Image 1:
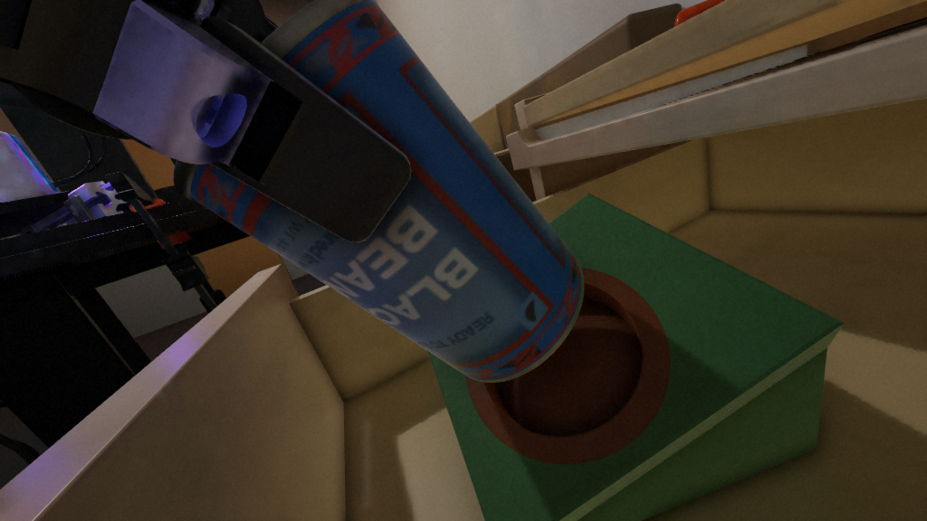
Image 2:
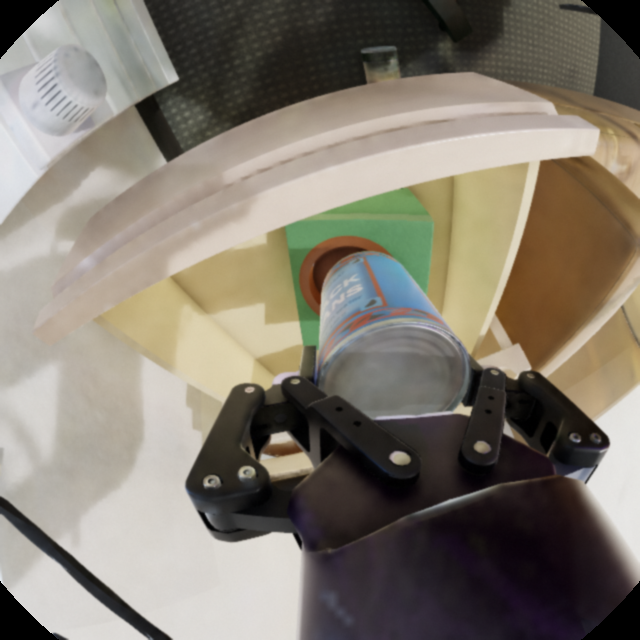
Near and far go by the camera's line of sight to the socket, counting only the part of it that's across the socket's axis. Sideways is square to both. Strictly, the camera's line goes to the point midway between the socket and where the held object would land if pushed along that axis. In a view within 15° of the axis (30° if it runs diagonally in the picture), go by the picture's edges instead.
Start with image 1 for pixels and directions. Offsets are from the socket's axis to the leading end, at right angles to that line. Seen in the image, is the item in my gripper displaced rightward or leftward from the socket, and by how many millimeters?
Leftward, 3.9 mm

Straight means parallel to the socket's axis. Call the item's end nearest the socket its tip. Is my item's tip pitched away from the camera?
No.

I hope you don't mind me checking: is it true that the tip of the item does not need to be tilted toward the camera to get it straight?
Yes

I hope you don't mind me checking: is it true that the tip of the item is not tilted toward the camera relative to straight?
No

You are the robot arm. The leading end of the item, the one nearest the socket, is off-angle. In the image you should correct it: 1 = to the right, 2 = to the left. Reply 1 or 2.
2

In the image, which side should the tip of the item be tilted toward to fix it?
Left

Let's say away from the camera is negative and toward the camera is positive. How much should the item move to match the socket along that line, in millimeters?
+16.7 mm
